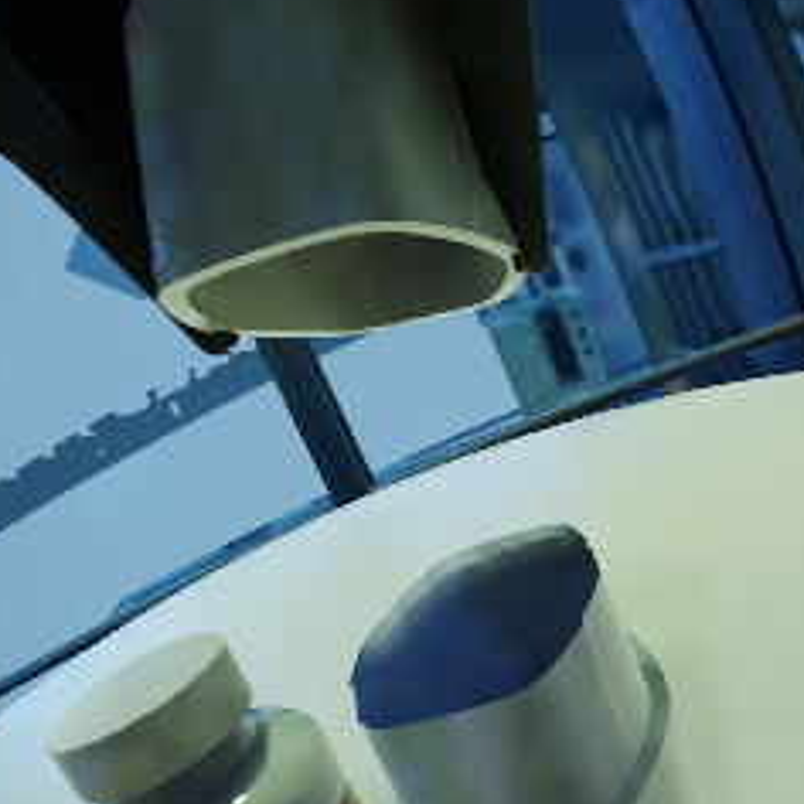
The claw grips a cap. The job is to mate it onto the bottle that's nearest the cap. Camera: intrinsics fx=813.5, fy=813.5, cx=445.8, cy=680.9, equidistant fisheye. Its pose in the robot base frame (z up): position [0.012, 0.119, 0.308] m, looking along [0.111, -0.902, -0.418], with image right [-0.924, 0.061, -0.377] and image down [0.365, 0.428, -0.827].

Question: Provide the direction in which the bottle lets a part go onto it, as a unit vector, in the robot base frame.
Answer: [0.00, 0.00, -1.00]
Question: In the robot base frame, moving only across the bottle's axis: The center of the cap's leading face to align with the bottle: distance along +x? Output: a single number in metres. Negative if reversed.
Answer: 0.002
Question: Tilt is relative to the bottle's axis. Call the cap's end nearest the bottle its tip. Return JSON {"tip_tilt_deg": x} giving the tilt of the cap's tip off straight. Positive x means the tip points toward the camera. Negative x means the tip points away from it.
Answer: {"tip_tilt_deg": 10}
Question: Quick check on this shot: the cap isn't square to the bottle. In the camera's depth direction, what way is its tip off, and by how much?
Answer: Toward the camera, 10°
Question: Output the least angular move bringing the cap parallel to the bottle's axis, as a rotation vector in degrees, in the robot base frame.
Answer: [-10, 12, 0]
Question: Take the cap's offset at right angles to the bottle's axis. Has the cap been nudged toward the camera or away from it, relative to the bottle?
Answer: Away from it
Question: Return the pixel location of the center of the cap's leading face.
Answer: (364, 294)
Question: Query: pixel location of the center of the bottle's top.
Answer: (477, 606)
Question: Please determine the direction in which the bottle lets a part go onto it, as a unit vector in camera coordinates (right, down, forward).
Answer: [0.38, 0.83, 0.42]
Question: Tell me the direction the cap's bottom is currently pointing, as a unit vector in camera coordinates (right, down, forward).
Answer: [0.18, 0.95, 0.27]
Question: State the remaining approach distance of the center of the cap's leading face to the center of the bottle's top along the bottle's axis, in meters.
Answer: 0.032 m
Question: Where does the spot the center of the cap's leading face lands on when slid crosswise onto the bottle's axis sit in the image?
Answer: (345, 301)
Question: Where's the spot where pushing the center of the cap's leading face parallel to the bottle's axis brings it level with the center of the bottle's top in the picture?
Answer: (490, 591)
